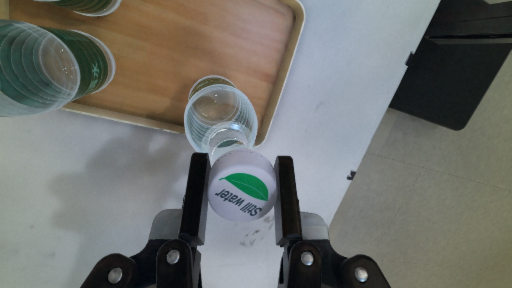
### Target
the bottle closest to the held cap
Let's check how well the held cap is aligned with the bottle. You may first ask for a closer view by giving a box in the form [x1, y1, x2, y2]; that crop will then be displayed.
[200, 110, 320, 230]
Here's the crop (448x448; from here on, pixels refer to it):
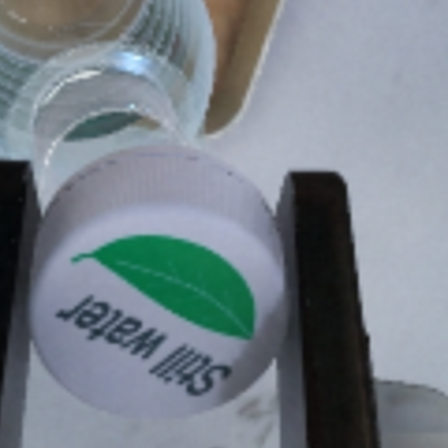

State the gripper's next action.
Tilt the held cap's tail end 9° right, pivoting on its leading end. Move the held cap 2.3 mm left and 1.7 mm toward the camera. Then push it straight on.
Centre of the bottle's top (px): [117, 177]
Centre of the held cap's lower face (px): [158, 252]
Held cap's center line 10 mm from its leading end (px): [159, 295]
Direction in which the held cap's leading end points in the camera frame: [-0.06, -0.40, 0.91]
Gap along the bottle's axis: 22.9 mm
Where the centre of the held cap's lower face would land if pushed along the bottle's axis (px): [135, 182]
